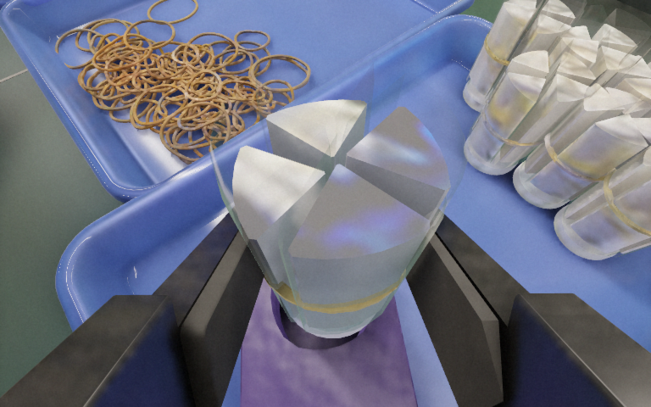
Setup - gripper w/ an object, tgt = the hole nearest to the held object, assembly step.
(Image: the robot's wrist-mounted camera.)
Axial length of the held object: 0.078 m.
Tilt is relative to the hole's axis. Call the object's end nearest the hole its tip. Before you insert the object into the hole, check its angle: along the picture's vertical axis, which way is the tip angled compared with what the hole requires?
Down
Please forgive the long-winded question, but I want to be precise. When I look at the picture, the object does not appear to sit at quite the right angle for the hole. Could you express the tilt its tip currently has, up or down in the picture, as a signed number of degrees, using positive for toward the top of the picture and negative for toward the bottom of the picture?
-7°
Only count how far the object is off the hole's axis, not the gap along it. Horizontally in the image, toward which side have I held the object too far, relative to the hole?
The right.
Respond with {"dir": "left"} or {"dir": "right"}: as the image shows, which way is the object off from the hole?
{"dir": "right"}
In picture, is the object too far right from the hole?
Yes
